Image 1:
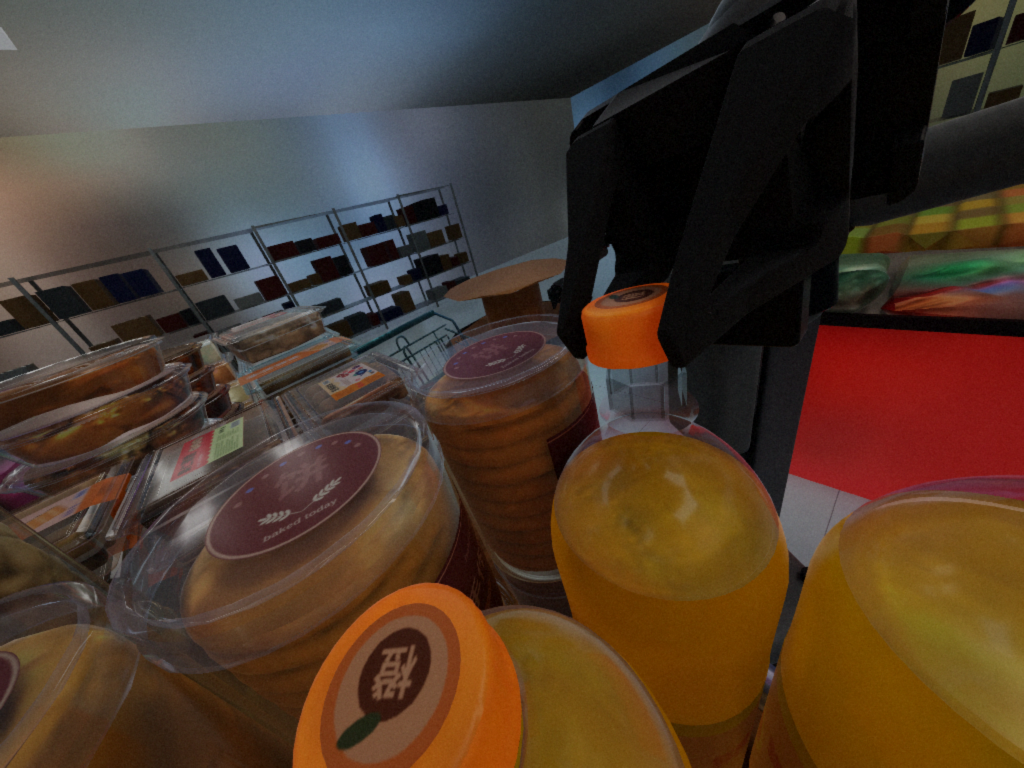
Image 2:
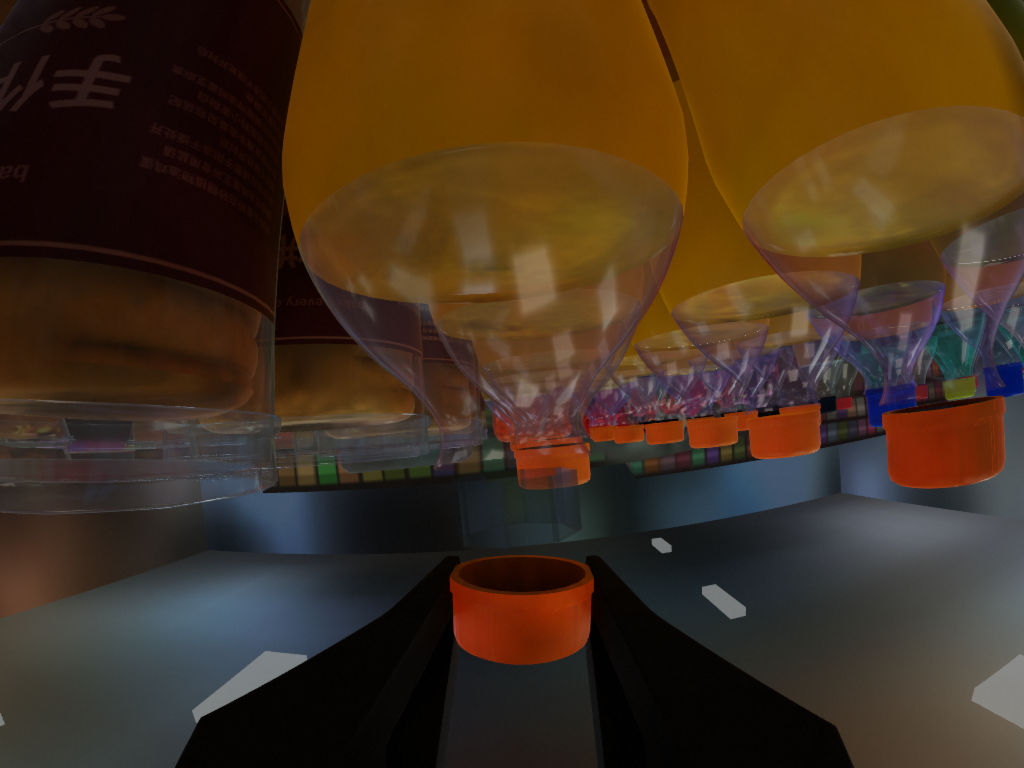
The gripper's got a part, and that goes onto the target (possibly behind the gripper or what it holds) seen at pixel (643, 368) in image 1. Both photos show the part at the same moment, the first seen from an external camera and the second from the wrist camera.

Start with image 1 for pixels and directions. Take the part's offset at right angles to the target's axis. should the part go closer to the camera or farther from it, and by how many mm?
farther from the camera, 2.1 mm
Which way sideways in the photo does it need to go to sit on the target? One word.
right
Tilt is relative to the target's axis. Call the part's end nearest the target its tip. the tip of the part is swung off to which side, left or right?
right
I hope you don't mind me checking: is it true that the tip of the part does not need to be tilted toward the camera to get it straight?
Yes
